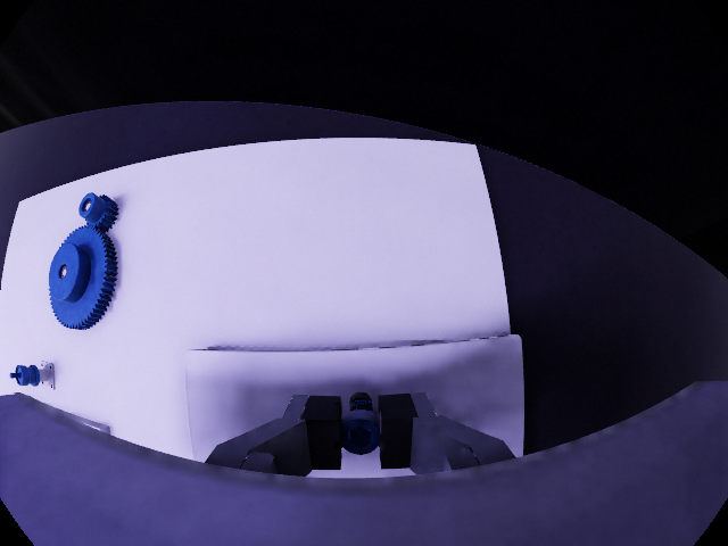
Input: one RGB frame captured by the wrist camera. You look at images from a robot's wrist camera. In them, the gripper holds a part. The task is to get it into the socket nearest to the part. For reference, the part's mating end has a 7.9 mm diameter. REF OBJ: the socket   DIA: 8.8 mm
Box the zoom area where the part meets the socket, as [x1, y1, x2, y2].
[320, 340, 440, 460]
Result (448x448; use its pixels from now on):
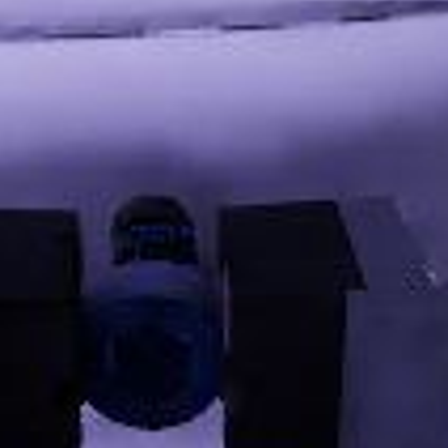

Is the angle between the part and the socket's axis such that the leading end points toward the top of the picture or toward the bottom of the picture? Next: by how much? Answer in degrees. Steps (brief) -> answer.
Leading end at (156, 242)
20 mm back along its center line: (152, 323)
If it were straight, that would be at (171, 291)
The difference has a component of 33.1 px toward the bottom of the picture
At about 11.12 px/mm, that's 33.1 / 11.12 = 3.0 mm
Its rear end leans asin(3.0 / 20) = 9° that way, so its leading end points toward the top of the picture
Answer: up, 9°

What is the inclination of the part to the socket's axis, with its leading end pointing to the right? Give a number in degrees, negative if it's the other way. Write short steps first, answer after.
Leading end at (156, 242)
20 mm back along its center line: (152, 323)
If it were straight, that would be at (171, 291)
The difference has a component of 19.5 px to the left
At about 11.91 px/mm, that's 19.5 / 11.91 = 1.6 mm
Its rear end leans asin(1.6 / 20) = 5° that way, so its leading end points to the right
Answer: 5
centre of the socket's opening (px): (153, 235)
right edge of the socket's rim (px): (195, 234)
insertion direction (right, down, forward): [-0.07, 0.23, 0.97]
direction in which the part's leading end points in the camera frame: [0.01, 0.09, 1.00]
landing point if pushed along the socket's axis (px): (153, 231)
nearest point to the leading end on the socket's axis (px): (156, 246)
